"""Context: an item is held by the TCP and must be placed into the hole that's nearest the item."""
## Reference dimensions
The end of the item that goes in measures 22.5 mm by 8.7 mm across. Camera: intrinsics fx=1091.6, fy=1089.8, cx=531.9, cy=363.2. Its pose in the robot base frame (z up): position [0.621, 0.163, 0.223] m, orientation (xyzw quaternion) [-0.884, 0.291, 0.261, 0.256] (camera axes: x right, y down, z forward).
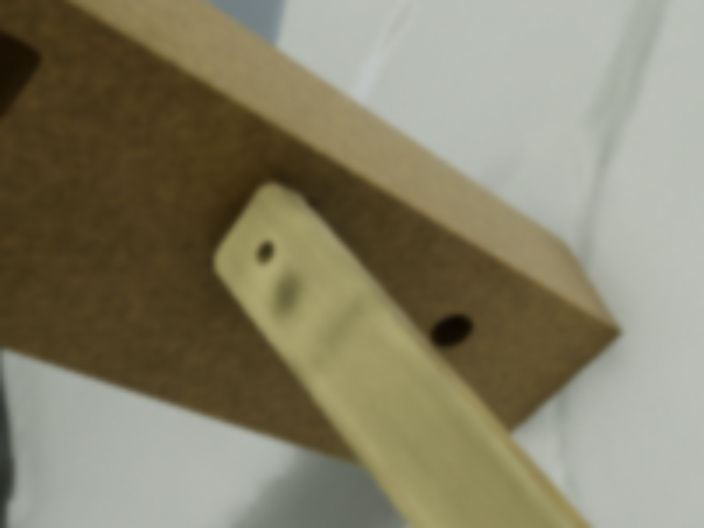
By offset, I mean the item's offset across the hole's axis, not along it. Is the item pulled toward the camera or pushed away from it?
pulled

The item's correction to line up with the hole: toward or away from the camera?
Away

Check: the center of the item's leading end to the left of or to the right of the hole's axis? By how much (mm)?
Left, 1 mm

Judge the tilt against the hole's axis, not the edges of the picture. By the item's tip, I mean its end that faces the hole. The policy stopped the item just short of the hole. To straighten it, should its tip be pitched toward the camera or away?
Its tip should be pitched toward the camera.

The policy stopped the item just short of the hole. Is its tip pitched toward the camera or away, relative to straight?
Its tip is pitched away from the camera.

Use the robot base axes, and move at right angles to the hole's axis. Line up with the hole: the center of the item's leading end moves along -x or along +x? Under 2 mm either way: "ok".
-x

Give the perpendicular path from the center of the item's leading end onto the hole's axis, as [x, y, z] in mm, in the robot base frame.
[-2.8, 0.0, -5.4]

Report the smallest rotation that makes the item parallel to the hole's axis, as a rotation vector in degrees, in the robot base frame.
[-5, 0, -12]

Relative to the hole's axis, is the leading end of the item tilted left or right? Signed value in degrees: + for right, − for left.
-12

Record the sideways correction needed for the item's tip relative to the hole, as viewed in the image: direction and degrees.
Right, 12°

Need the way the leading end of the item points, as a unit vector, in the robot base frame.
[-0.20, 0.98, 0.09]

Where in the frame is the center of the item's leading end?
(251, 224)

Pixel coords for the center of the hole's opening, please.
(261, 235)

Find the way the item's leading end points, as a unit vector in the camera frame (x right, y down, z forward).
[-0.57, -0.58, 0.59]

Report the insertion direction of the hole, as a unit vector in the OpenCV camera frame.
[-0.38, -0.70, 0.60]

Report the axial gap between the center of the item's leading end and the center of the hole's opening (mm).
3 mm

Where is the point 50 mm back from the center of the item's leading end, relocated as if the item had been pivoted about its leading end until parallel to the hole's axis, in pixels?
(314, 398)

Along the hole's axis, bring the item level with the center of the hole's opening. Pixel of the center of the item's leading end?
(248, 216)
